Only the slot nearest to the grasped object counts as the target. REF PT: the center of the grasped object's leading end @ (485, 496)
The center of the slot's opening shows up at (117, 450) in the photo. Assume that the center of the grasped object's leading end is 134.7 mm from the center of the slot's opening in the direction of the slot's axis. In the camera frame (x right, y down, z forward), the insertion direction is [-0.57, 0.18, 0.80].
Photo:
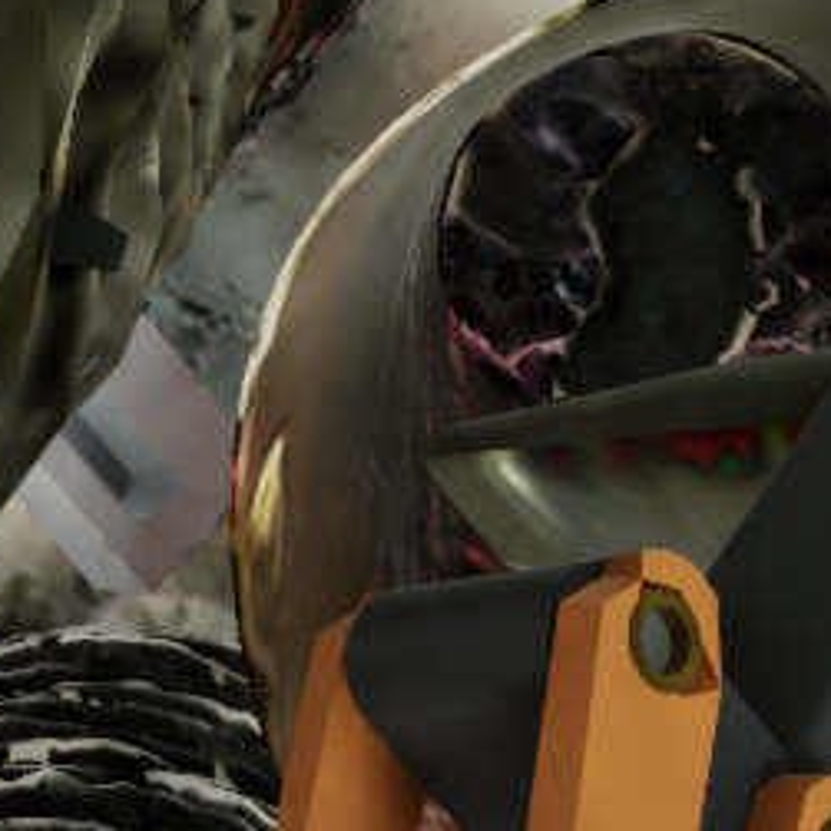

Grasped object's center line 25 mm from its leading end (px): (570, 500)
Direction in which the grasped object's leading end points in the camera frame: [-0.49, 0.17, 0.85]
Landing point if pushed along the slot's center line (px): (143, 496)
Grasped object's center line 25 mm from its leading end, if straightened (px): (582, 496)
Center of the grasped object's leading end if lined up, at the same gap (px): (450, 432)
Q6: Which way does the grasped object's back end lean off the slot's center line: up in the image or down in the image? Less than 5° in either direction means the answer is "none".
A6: none
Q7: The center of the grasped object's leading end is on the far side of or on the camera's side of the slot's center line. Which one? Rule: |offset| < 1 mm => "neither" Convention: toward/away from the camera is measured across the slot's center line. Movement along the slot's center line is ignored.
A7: Far side
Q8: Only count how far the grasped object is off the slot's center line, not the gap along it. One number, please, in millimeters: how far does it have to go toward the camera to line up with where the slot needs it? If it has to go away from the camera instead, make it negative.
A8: +7 mm
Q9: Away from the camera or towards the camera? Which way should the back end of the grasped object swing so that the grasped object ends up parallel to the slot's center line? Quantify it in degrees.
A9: 5.7° away
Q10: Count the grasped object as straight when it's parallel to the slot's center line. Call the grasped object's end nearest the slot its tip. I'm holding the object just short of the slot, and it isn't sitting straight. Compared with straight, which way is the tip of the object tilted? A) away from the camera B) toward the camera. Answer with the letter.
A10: A
